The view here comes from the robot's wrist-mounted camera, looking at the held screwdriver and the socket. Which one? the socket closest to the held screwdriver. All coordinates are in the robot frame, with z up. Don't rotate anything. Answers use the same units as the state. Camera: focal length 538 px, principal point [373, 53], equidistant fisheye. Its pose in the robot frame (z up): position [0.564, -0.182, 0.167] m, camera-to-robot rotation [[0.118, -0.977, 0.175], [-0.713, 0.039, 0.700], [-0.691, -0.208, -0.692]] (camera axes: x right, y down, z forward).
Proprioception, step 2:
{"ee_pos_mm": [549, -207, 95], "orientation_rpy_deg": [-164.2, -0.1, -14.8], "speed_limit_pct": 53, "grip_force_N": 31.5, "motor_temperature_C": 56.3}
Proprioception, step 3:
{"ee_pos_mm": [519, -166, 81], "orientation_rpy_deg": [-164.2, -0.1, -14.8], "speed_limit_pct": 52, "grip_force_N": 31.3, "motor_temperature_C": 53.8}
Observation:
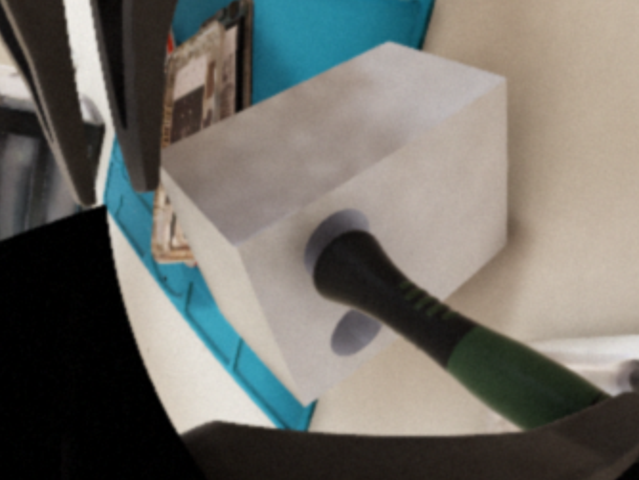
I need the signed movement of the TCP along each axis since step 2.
[-30, 41, -14]
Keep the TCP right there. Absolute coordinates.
[519, -166, 81]
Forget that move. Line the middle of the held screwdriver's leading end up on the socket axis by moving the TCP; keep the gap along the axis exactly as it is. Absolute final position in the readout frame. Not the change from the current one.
[520, -166, 78]
